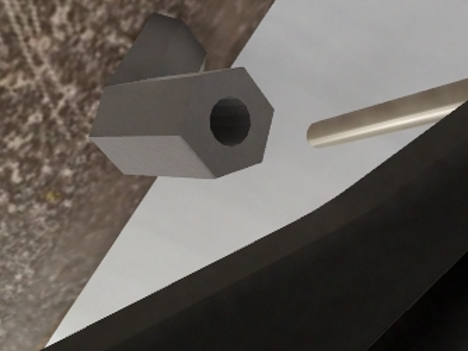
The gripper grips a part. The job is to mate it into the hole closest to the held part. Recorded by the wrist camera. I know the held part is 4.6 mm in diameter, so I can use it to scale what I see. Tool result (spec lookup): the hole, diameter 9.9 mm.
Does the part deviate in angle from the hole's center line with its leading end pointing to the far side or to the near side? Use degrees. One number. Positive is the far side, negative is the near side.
+11

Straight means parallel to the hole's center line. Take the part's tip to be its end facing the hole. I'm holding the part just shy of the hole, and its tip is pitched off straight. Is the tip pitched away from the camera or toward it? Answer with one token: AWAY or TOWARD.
AWAY

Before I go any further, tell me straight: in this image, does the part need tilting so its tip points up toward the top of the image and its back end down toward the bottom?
Yes

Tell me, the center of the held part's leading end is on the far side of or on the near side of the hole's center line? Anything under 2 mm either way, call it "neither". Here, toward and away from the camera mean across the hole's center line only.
Near side
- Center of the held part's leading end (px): (315, 136)
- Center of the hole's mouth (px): (230, 121)
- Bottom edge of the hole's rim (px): (231, 146)
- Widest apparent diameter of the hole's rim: 49 px
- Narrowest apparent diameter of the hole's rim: 41 px
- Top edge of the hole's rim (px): (230, 96)
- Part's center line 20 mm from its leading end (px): (392, 116)
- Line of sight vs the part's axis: 34 deg
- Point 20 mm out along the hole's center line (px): (300, 118)
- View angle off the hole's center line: 37 deg
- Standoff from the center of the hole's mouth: 27 mm
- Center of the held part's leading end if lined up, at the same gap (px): (326, 117)
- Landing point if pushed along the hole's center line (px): (219, 137)
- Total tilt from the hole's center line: 13 deg
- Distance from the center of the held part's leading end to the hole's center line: 4 mm
